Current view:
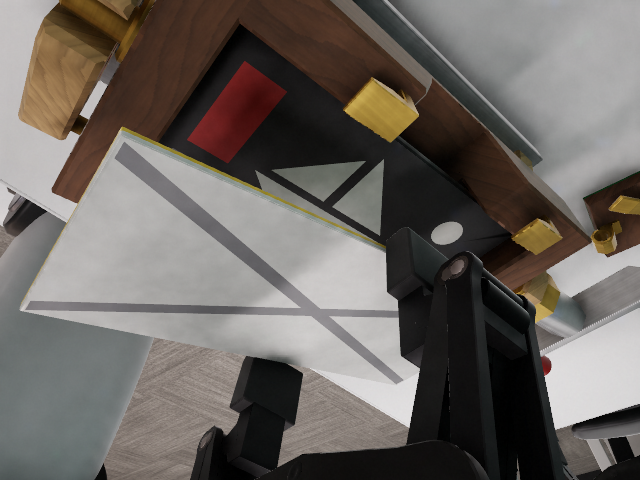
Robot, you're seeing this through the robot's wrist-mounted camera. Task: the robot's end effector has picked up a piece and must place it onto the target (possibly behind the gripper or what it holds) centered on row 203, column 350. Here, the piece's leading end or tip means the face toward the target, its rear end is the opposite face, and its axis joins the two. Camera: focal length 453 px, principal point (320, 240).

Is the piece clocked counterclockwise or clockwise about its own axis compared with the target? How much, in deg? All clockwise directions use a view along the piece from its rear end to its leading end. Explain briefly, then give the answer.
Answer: Across its leading end, its midline runs from (63, 228) to (451, 346)
Matched to the target, that would run from (66, 223) to (448, 348)
So it's rolled about 1° counterclockwise
Answer: counterclockwise, 1 degree
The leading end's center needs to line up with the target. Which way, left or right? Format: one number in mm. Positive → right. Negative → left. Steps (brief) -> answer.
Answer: Leading end at (314, 304), target at (350, 203)
Gap along the axis ≈ 43.4 mm
Pushed straight on, it lands at (304, 201)
Its miss has a component of 45.0 px left
Scale that way ≈ 2.93 px/mm
Offset = 45.0 / 2.93 = 15.4 mm
Answer: +15.4
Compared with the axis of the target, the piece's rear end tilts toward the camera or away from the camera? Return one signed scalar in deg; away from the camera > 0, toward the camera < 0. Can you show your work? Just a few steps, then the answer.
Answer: Leading end at (314, 304)
10 mm back along its center line: (320, 337)
If it were straight, that would be at (317, 336)
The difference has a component of 1.9 px away from the camera
At about 2.16 px/mm, that's 1.9 / 2.16 = 0.9 mm
Its rear end leans asin(0.9 / 10) = 5° that way, so its leading end points toward the camera
Answer: +5
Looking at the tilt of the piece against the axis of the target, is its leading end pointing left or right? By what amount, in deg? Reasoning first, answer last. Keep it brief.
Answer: Leading end at (314, 304)
10 mm back along its center line: (320, 337)
If it were straight, that would be at (317, 336)
The difference has a component of 2.8 px right
At about 3.89 px/mm, that's 2.8 / 3.89 = 0.7 mm
Its rear end leans asin(0.7 / 10) = 4° that way, so its leading end points left
Answer: left, 4 degrees
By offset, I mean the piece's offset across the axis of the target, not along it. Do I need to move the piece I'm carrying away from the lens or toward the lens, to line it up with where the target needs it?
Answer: I need to move it away from the lens.
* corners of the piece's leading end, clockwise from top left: (122, 125), (519, 306), (394, 379), (21, 302)
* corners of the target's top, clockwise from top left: (240, 13), (519, 233), (410, 306), (136, 165)
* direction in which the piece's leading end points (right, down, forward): [-0.17, -0.75, 0.64]
